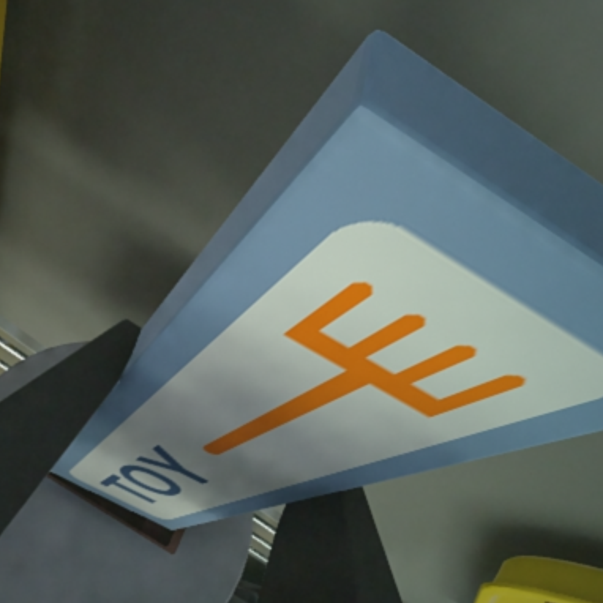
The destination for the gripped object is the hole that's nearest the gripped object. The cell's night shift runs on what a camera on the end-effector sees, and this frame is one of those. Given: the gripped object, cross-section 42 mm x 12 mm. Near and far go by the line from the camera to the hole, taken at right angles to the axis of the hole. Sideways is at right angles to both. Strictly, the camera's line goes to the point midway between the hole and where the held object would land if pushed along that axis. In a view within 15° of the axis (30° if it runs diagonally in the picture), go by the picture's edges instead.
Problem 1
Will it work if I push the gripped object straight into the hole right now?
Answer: No. Turn the gripped object 6 degrees clockwise, as seen from its tail end. Then slide it straight in.
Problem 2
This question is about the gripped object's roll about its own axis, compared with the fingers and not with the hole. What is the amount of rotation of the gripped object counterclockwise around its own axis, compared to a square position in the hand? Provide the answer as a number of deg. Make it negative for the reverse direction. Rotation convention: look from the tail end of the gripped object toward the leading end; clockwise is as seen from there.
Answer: 5
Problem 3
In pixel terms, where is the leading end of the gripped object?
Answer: [117, 481]
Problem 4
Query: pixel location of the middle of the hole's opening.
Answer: [115, 484]
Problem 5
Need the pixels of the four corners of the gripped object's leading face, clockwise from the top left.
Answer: [61, 432], [184, 493], [172, 531], [43, 469]
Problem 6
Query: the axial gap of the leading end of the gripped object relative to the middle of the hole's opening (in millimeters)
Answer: 3.4 mm
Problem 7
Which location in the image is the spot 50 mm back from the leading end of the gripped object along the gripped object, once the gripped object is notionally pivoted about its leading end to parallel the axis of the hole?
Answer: [192, 435]
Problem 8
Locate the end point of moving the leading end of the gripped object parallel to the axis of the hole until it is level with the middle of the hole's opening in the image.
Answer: [113, 483]
